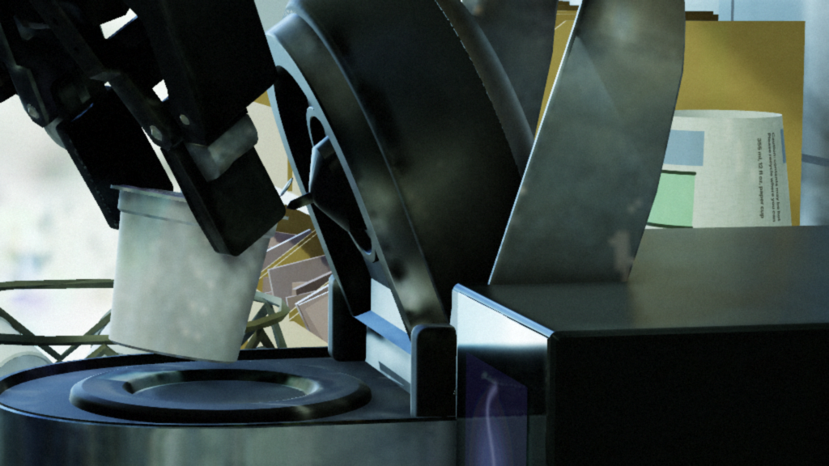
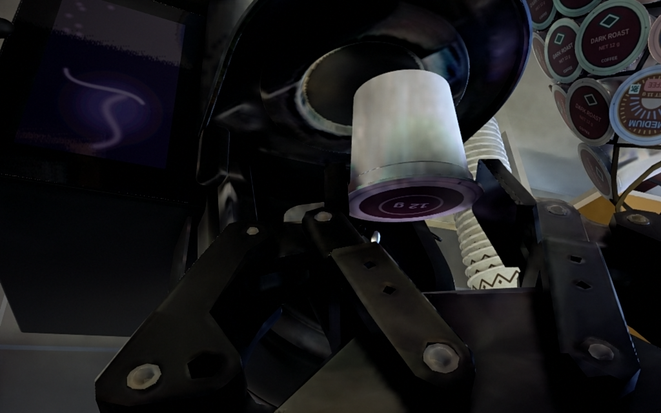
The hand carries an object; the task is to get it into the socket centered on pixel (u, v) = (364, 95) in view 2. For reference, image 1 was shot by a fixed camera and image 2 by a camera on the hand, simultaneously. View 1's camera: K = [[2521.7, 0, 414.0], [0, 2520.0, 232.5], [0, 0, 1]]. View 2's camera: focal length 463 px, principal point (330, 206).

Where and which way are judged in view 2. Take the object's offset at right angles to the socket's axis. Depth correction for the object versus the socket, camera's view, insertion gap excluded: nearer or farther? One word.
farther
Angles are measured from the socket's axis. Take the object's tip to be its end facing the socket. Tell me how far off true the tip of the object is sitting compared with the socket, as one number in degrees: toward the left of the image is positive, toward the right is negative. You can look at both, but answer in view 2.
-4°
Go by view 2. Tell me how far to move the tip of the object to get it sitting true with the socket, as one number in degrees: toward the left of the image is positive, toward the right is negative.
4°
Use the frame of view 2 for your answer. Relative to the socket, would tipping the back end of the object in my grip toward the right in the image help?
Yes
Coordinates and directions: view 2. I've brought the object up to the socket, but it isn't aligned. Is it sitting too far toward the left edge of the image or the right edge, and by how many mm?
The right edge, 14 mm
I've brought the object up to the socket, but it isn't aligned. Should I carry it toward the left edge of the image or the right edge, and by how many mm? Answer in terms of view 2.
The left edge, 14 mm
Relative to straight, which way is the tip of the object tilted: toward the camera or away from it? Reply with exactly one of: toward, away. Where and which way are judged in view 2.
toward
